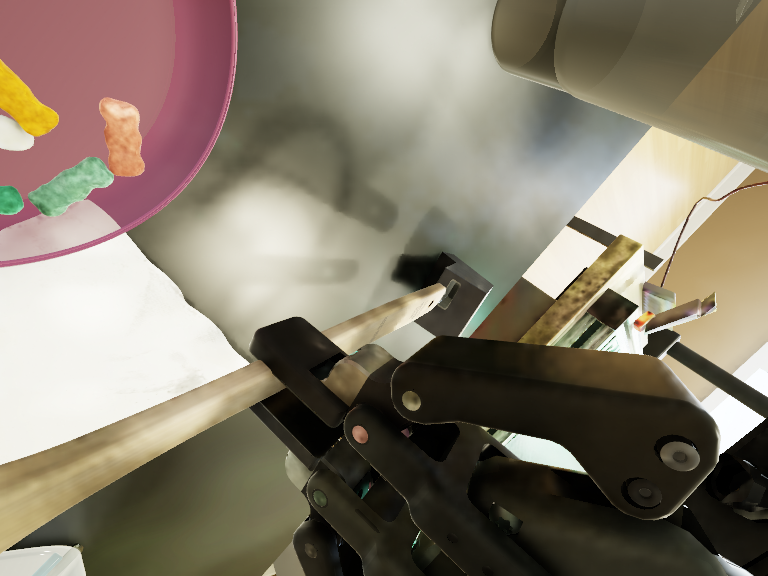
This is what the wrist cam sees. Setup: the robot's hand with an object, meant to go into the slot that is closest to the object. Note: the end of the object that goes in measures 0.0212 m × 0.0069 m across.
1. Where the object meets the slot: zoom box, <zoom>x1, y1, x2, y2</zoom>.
<zoom>390, 250, 500, 360</zoom>
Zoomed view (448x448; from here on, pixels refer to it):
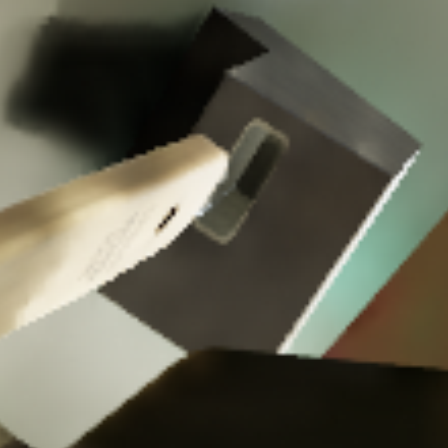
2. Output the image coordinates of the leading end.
(194, 183)
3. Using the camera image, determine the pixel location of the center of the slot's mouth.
(239, 182)
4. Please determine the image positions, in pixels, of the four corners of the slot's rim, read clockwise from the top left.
(252, 121), (288, 144), (227, 241), (193, 218)
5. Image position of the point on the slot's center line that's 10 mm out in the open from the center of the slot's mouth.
(226, 192)
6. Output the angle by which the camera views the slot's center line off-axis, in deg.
18
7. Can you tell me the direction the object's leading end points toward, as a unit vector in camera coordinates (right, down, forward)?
[0.47, -0.16, 0.87]
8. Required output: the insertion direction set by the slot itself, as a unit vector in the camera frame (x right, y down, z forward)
[0.41, -0.17, 0.89]
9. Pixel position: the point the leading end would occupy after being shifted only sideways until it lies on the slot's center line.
(209, 205)
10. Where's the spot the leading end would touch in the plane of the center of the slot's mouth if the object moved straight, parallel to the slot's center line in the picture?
(226, 161)
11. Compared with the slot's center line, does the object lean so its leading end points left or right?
right
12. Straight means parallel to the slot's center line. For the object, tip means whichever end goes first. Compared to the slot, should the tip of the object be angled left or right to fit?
Left.
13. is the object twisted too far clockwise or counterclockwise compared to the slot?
clockwise
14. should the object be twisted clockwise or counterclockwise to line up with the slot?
counterclockwise
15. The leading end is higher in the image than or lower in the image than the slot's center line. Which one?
higher
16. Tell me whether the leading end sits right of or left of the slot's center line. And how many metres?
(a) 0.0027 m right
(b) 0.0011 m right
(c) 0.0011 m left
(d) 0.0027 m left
d
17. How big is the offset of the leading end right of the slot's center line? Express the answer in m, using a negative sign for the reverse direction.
-0.0027
